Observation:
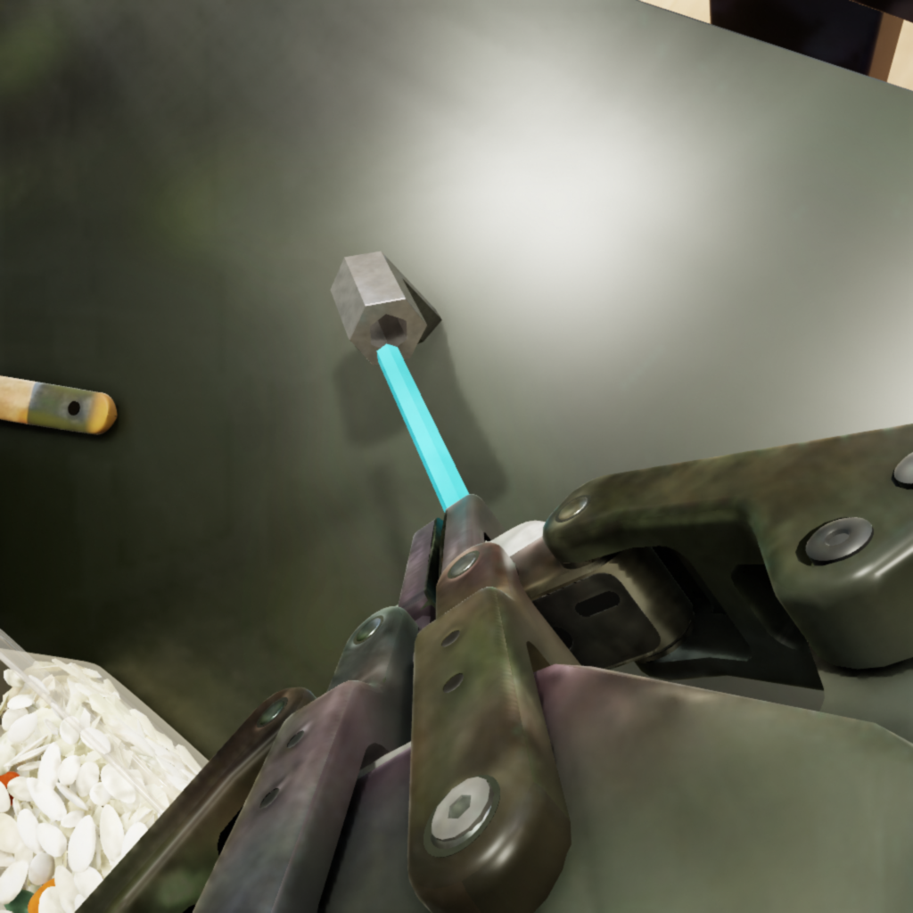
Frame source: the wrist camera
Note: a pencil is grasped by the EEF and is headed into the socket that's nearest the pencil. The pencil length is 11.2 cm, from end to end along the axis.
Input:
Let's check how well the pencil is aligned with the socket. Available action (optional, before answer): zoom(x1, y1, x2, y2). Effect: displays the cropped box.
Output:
zoom(290, 260, 470, 440)
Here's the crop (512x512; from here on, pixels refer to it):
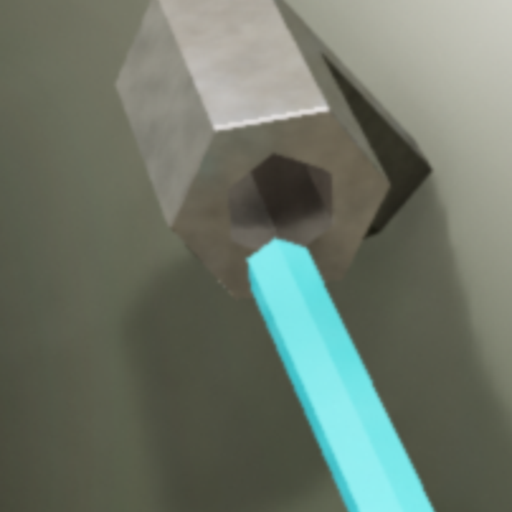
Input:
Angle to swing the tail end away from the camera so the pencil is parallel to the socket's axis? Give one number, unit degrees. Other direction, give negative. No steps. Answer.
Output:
0.9
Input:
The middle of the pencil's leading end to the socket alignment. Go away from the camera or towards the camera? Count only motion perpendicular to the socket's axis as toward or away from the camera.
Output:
away
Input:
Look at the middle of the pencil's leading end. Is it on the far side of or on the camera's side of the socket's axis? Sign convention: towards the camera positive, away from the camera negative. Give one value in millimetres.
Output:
4.6
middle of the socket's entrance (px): (281, 207)
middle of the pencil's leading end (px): (278, 268)
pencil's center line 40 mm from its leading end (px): (373, 492)
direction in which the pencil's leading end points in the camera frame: [-0.28, -0.61, 0.74]
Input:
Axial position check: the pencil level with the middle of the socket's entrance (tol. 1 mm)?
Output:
no
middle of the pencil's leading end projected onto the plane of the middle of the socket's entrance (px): (242, 185)
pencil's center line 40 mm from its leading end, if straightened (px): (377, 496)
